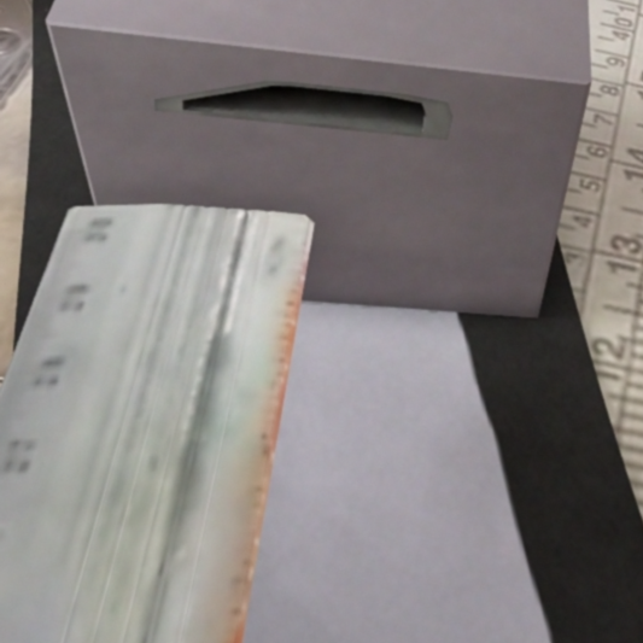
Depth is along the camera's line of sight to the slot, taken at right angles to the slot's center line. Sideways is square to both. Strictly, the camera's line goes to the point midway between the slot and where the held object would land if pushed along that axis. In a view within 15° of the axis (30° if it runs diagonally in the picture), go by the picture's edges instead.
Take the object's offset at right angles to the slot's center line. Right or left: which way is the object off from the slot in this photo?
It's off to the left.
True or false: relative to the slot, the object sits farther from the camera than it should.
False
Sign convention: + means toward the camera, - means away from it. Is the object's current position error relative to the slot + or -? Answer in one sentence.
The error is +.
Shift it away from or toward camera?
Away
